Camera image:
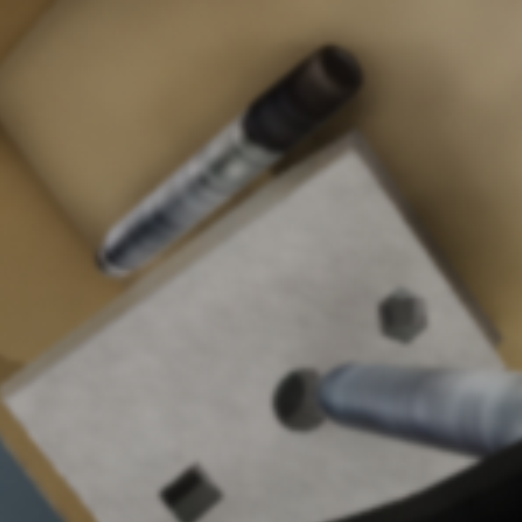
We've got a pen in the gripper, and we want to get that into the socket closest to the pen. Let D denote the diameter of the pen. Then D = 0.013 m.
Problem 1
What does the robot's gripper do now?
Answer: Move the pen 2.9 mm toward the bottom of the picture and 2.0 mm nearer to the camera. Then guide it straight in.
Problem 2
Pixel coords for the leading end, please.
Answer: (326, 391)
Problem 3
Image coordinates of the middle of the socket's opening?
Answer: (303, 400)
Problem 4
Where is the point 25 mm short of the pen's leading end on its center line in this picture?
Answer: (365, 397)
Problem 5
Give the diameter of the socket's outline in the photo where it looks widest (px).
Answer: 66 px
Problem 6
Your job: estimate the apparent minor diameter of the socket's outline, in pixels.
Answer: 59 px
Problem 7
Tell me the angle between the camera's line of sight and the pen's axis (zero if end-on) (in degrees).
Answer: 18°
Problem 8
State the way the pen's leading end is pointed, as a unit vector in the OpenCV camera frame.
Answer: [-0.46, 0.17, 0.87]
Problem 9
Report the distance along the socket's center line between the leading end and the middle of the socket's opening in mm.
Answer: Hard to tell at this size: roughly 4 to 29 mm. A closer look would settle it.
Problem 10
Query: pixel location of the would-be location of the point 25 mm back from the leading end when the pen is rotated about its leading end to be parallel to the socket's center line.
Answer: (365, 400)
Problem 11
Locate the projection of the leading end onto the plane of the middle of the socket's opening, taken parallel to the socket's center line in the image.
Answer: (316, 389)
